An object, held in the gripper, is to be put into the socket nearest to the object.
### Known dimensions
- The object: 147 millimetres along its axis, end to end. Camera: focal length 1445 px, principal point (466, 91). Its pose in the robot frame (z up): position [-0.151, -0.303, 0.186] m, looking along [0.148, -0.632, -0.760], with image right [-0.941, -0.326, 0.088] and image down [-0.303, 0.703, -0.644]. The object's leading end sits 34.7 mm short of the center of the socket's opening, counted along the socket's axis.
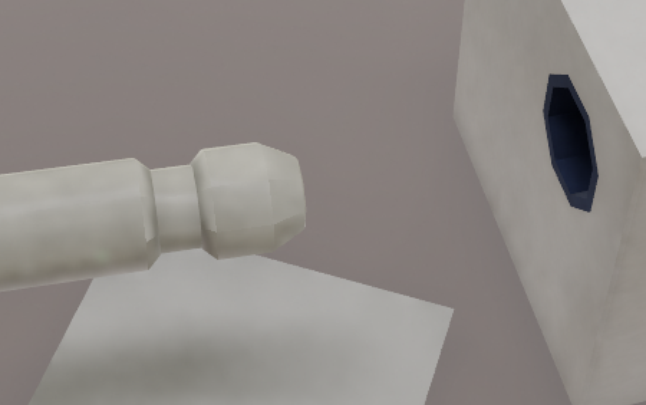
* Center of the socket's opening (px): (569, 142)
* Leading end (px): (299, 191)
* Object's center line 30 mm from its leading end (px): (25, 229)
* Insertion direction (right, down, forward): [0.95, -0.18, 0.26]
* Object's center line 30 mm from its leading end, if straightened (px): (28, 245)
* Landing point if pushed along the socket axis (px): (583, 134)

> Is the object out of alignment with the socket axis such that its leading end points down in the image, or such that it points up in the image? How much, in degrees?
Down, 4°

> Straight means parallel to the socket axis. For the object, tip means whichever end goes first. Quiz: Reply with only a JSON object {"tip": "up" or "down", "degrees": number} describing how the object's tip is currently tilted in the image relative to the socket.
{"tip": "down", "degrees": 4}

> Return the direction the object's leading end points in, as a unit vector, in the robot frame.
[-0.83, -0.56, -0.03]

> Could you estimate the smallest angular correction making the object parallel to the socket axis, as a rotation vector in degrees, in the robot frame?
[-1, 1, 3]

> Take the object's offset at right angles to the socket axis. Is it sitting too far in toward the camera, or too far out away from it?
Too far in toward the camera

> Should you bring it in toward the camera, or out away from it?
Out away from it

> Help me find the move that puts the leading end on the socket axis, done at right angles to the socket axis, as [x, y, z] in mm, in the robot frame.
[1.7, -2.2, -4.9]

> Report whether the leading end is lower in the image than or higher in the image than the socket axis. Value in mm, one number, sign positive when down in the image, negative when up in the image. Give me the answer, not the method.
-0.5

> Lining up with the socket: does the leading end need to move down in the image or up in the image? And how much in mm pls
Down, 0.5 mm
